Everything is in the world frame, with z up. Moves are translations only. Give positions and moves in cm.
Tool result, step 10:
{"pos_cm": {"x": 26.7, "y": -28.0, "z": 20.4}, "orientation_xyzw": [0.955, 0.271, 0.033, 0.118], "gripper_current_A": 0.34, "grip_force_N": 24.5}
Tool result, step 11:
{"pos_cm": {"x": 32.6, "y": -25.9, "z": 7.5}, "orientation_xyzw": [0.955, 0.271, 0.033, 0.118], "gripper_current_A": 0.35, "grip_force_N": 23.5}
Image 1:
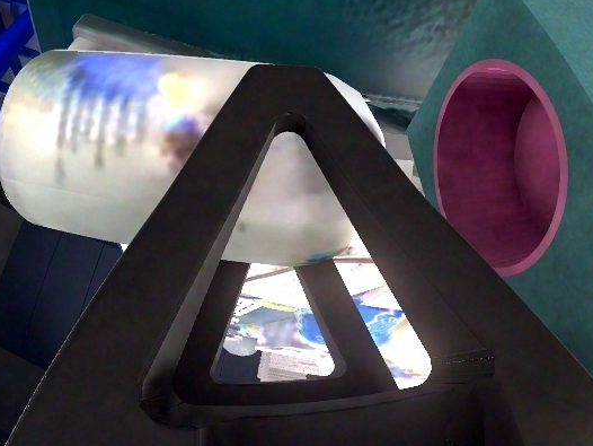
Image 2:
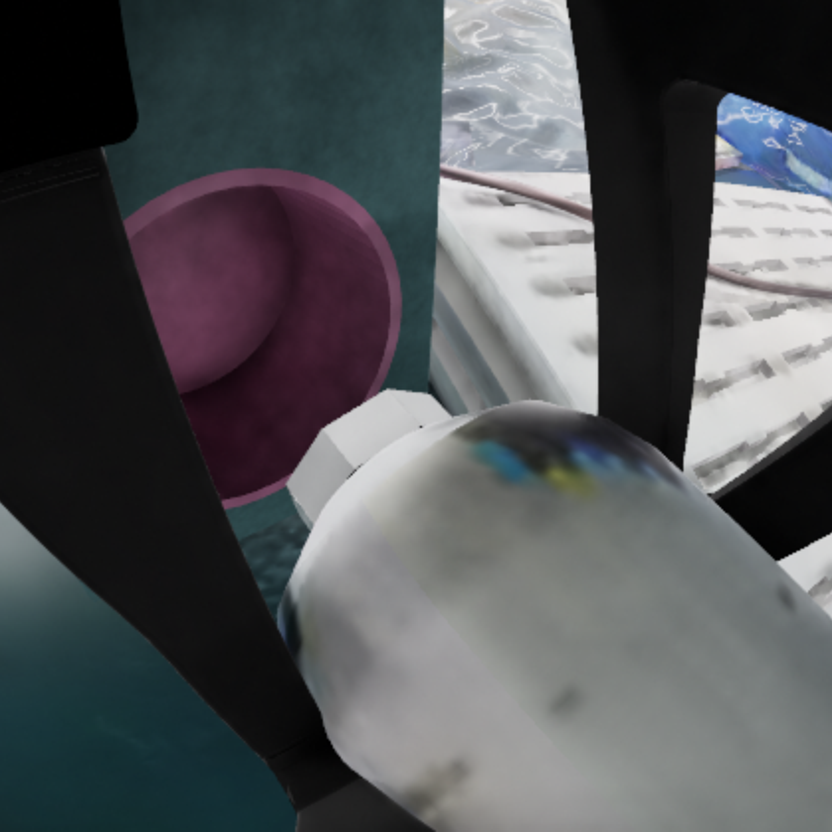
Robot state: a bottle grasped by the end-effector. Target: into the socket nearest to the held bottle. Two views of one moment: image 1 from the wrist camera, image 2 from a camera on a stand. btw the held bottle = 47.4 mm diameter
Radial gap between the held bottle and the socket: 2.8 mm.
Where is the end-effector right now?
{"x": 32.6, "y": -25.9, "z": 7.5}

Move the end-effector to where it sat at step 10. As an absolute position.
{"x": 26.7, "y": -28.0, "z": 20.4}

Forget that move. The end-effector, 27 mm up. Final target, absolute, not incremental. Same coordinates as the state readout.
{"x": 32.6, "y": -25.9, "z": 10.2}
